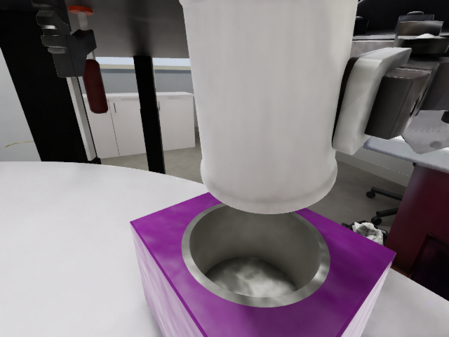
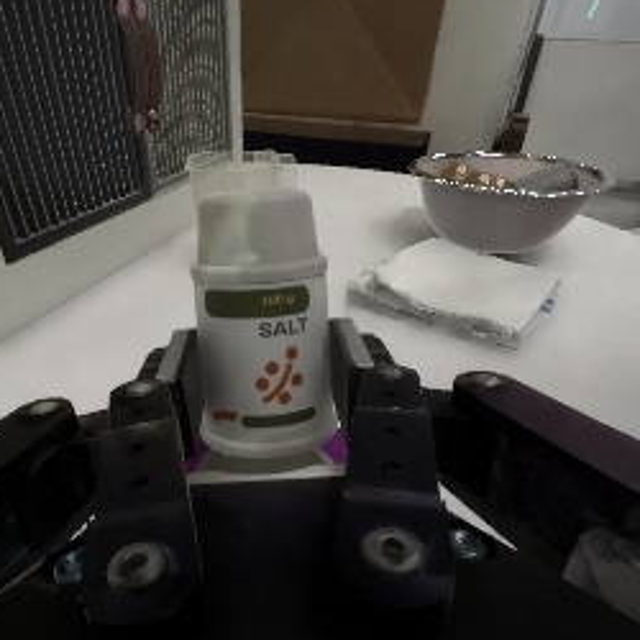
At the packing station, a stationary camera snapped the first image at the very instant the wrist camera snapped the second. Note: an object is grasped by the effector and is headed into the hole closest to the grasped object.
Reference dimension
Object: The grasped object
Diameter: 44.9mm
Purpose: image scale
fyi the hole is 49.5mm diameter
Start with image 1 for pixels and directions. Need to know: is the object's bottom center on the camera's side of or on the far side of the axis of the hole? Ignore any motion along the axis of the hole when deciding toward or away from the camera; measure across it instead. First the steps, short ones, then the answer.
Image 1: bottom at [265, 167], hole at [253, 237]
Image 2: bottom at [269, 427], hole at [266, 478]
Let g be the gap along the axis, d the offset away from image 1's camera, and s the offset to the right in image 1
s ≈ 2.3 mm
In image 1 it looks 24.0 mm out along the axis: 0.76 g + 0.65 d - 0.01 s = 24.0
In image 2 it looks 16.8 mm out along the axis: 0.69 g - 0.58 d - 0.43 s = 16.8
Solving: g = 28.7 mm, d = 3.4 mm
Answer: Far side
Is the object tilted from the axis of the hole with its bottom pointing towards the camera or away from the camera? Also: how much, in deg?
15° away
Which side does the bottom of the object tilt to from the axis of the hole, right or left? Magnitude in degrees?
5° right
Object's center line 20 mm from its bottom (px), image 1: [264, 114]
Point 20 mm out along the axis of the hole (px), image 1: [256, 193]
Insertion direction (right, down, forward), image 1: [-0.01, 0.92, 0.40]
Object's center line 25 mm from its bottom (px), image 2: [264, 352]
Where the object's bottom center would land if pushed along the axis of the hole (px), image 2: [267, 487]
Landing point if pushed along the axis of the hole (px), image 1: [259, 232]
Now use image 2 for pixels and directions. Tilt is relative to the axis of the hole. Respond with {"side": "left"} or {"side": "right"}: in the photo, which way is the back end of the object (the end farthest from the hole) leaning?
{"side": "left"}
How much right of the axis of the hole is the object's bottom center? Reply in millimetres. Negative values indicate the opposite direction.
0.3
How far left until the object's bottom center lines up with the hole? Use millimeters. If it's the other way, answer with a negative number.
0.3
